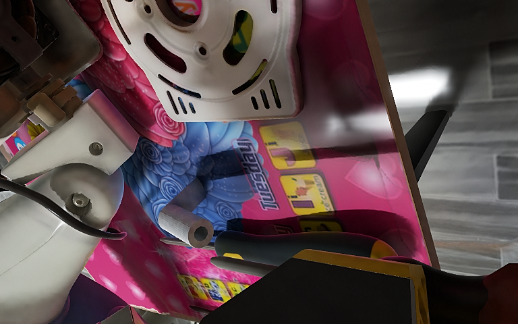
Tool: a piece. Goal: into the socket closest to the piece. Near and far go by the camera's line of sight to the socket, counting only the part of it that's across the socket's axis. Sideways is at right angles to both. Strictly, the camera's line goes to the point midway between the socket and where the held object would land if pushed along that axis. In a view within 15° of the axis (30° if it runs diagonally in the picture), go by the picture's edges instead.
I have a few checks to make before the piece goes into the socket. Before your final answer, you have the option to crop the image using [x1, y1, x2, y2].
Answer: [150, 180, 250, 280]
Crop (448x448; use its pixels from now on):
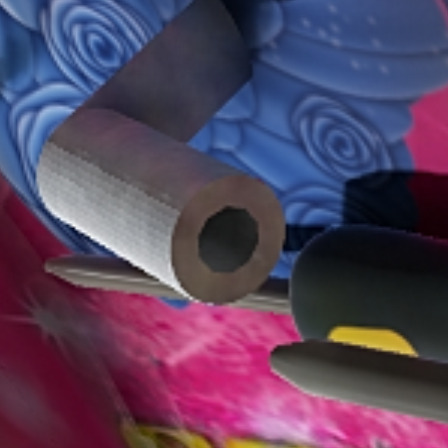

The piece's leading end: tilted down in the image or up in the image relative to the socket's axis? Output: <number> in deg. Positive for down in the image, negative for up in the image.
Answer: 13

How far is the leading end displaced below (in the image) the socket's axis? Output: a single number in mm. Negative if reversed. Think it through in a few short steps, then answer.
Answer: Leading end at (278, 358), socket at (228, 240)
Gap along the axis ≈ 18.7 mm
Pushed straight in, it lands at (200, 310)
Its miss has a component of 75.2 px down in the image
Scale that way ≈ 8.29 px/mm
Offset = 75.2 / 8.29 = 9.1 mm
=> 9.1

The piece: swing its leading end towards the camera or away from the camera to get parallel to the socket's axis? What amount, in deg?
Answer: 7° away
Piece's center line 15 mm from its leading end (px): (372, 377)
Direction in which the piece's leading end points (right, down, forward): [-0.77, 0.01, 0.63]
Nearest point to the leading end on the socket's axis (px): (308, 283)
